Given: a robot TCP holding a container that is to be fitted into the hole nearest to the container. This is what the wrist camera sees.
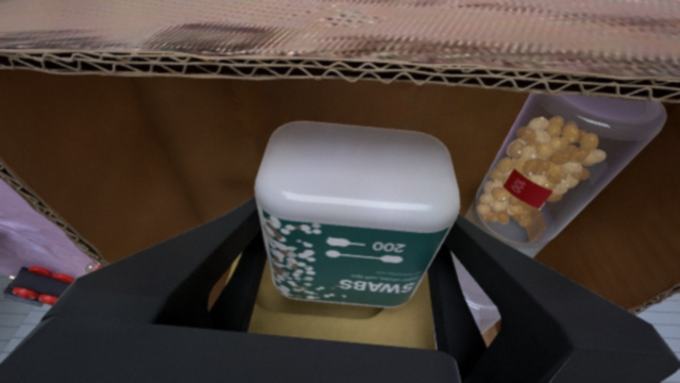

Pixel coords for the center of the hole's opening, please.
[321, 272]
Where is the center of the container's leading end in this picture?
[344, 260]
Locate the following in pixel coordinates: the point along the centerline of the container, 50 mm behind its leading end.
[356, 186]
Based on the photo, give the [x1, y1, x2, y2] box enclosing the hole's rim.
[250, 232, 388, 319]
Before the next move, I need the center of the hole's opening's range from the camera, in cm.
15.9 cm
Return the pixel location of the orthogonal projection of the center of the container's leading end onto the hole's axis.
[320, 261]
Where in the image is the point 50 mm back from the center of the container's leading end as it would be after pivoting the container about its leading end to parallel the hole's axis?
[347, 187]
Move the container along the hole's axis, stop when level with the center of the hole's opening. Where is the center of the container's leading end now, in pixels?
[344, 271]
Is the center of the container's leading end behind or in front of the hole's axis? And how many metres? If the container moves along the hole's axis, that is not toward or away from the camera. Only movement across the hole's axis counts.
behind, 0.0001 m
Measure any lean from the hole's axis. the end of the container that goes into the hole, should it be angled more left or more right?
right
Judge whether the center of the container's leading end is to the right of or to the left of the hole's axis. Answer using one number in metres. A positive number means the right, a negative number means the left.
0.0110
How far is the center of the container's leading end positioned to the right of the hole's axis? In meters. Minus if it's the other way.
0.0110
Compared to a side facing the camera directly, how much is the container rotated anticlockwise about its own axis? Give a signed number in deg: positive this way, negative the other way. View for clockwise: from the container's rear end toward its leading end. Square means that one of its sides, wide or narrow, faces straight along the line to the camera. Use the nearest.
5
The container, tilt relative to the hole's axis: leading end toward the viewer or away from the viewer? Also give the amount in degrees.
toward, 1°
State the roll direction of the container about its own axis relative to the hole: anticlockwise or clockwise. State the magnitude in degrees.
anticlockwise, 1°
